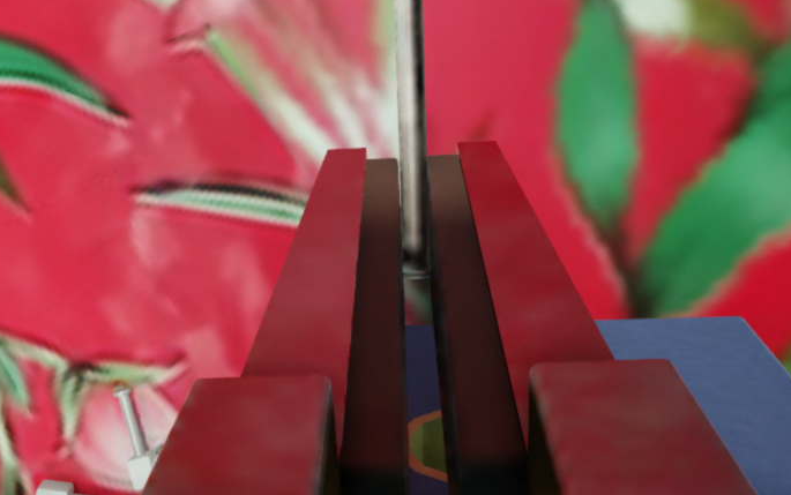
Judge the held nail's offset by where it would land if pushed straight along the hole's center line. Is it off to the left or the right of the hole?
left
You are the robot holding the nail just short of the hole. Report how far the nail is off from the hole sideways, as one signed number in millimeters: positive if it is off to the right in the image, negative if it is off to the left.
-4 mm
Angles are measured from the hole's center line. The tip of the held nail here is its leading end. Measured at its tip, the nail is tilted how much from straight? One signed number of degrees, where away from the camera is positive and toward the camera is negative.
-7°
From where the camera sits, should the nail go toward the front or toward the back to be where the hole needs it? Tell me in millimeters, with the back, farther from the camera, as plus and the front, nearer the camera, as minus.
-1 mm
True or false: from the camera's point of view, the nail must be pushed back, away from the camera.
False
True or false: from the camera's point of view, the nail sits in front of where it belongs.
False
